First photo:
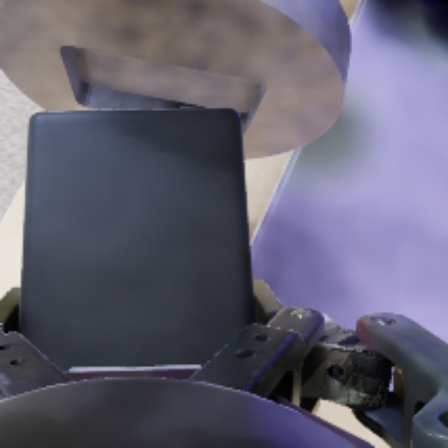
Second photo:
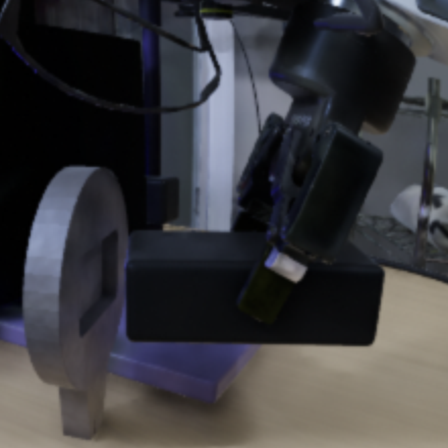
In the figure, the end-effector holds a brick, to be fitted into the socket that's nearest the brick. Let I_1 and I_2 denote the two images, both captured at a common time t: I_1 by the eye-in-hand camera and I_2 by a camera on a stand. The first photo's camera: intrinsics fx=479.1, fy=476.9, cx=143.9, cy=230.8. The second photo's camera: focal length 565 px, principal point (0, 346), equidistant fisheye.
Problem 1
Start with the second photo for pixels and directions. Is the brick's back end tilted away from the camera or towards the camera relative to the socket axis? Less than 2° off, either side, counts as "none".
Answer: Away
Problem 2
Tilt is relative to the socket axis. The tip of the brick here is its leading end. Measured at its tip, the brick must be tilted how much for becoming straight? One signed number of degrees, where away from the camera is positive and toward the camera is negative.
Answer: +11°
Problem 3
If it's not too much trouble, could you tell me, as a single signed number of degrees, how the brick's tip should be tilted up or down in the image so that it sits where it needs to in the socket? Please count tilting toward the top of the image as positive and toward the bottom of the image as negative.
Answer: +6°
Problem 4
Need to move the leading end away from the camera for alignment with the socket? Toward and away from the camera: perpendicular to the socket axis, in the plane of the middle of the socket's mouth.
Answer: Yes
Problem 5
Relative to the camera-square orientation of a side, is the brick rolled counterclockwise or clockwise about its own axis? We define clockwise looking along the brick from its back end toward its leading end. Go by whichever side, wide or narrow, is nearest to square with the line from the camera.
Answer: Counterclockwise
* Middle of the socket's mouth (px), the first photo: (160, 95)
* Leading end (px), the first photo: (135, 133)
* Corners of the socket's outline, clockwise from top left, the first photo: (56, 43), (270, 83), (243, 137), (77, 105)
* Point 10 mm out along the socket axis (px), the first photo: (155, 118)
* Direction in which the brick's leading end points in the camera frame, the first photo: [-0.02, -0.97, 0.23]
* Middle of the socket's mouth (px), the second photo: (100, 279)
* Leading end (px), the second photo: (127, 282)
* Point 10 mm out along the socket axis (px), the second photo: (116, 281)
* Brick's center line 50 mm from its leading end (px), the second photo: (211, 283)
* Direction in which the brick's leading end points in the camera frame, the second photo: [-0.96, -0.02, 0.26]
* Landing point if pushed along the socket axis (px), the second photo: (97, 278)
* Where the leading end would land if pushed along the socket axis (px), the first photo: (145, 89)
